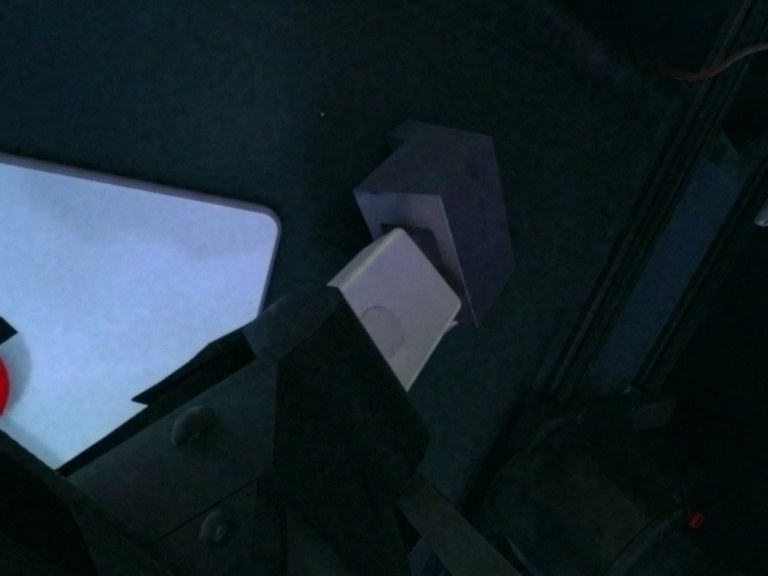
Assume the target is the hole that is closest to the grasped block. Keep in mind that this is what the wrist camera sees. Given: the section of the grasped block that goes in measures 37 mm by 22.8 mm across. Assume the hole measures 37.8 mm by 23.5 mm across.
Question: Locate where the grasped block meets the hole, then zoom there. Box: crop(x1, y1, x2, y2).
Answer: crop(320, 160, 500, 340)
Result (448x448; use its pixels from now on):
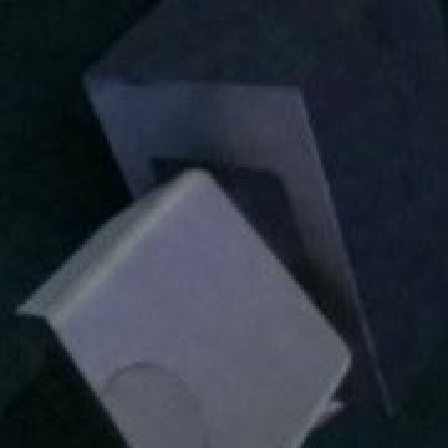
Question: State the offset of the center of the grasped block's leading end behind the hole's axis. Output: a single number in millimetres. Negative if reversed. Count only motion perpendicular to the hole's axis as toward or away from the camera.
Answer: -0.3
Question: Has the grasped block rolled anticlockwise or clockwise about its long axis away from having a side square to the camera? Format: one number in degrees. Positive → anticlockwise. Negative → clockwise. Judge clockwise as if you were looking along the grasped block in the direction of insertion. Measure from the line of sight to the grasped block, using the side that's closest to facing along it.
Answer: -17
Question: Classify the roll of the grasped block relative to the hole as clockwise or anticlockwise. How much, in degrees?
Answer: 29° anticlockwise
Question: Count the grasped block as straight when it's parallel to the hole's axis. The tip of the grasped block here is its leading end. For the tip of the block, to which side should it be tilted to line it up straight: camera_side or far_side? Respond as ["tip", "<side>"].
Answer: ["tip", "camera_side"]
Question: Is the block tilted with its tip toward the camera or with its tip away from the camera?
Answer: It's tilted 8° with its tip away from the camera.
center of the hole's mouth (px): (246, 264)
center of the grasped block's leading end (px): (235, 282)
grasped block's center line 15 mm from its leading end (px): (183, 344)
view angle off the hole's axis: 56°
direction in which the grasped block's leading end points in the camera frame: [0.53, -0.59, 0.60]
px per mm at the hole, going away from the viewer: 3.8
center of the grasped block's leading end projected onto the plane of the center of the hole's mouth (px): (249, 265)
